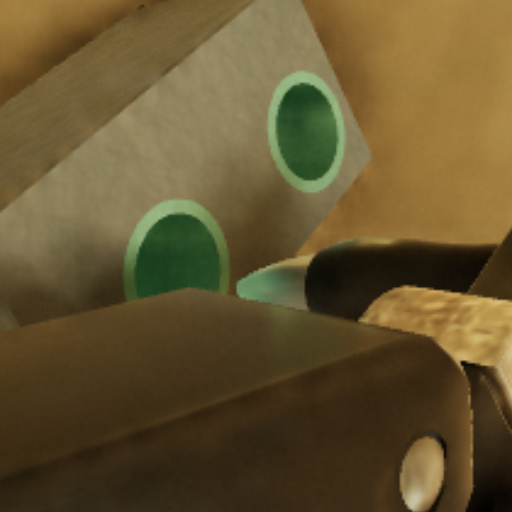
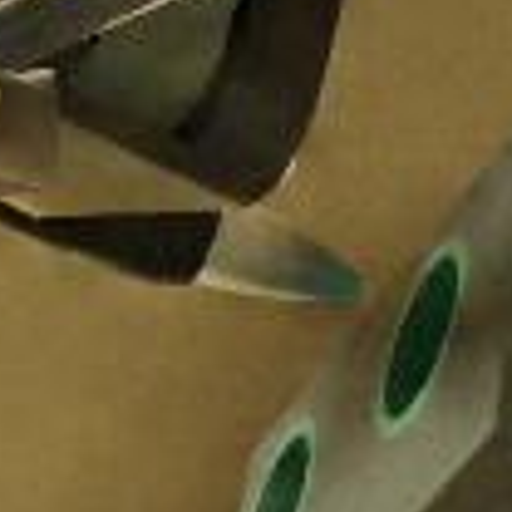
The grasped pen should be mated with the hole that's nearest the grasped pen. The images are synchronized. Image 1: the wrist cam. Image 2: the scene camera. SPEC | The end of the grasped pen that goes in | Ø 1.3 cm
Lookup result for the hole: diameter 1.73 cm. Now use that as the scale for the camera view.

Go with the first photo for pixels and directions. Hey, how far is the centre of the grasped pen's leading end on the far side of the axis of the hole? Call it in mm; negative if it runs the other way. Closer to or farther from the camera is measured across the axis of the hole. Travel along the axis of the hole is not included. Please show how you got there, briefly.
The first photo: leading end at (240, 288), hole at (179, 272)
The second photo: leading end at (360, 287), hole at (420, 337)
Let g be the gap along the axis, d the offset away from the first photo's camera, and s the offset downward in the first photo
s ≈ 2.3 mm
In the first photo it looks 9.1 mm out along the axis: 0.68 g + 0.73 d - 0.01 s = 9.1
In the second photo it looks 7.4 mm out along the axis: 0.97 g + 0.26 d - 0.02 s = 7.4
Solving: g = 5.8 mm, d = 7.1 mm
Final answer: 7.1
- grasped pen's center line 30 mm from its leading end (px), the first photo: (408, 287)
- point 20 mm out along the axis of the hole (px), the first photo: (281, 272)
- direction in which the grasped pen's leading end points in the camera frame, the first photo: [-0.77, 0.17, 0.62]
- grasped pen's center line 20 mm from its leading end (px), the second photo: (175, 225)
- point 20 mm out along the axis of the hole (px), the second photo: (234, 272)
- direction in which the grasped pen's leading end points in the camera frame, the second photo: [0.94, 0.30, 0.14]
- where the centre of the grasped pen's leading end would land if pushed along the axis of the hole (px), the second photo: (413, 305)
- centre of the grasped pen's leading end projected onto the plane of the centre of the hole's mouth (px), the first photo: (212, 288)
